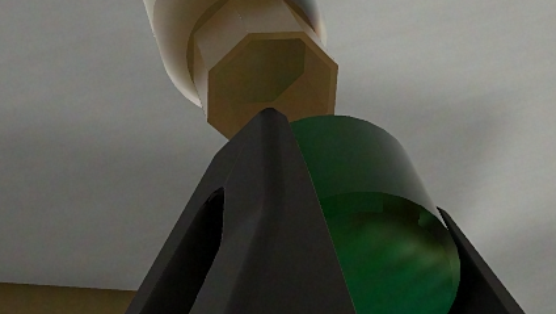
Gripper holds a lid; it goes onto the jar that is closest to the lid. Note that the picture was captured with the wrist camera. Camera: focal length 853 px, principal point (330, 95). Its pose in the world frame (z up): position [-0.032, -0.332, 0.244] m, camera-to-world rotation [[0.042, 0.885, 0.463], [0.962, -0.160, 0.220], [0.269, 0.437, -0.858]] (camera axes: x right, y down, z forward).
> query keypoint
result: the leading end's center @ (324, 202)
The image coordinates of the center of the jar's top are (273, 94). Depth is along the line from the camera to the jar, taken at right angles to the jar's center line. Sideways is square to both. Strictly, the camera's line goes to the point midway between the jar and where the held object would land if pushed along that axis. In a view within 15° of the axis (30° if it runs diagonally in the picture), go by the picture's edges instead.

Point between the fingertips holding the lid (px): (335, 181)
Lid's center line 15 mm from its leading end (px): (342, 259)
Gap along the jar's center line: 31 mm
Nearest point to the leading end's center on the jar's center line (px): (315, 180)
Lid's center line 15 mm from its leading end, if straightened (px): (351, 258)
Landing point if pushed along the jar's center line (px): (281, 113)

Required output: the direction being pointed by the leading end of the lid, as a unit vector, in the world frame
[0.00, 0.09, -1.00]

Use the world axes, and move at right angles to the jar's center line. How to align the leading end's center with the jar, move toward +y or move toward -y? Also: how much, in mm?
1 mm -y

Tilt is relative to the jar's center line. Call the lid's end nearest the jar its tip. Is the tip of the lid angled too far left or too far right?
Too far right

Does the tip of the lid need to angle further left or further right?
Further left

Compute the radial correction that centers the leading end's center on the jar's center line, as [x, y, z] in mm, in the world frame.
[-4.3, -1.3, 0.0]

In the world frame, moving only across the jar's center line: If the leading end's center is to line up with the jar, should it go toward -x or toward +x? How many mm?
4 mm -x

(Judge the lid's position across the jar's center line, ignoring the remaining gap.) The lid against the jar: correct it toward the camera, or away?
toward the camera

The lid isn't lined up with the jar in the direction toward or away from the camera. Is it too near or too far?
Too far
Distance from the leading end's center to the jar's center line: 5 mm
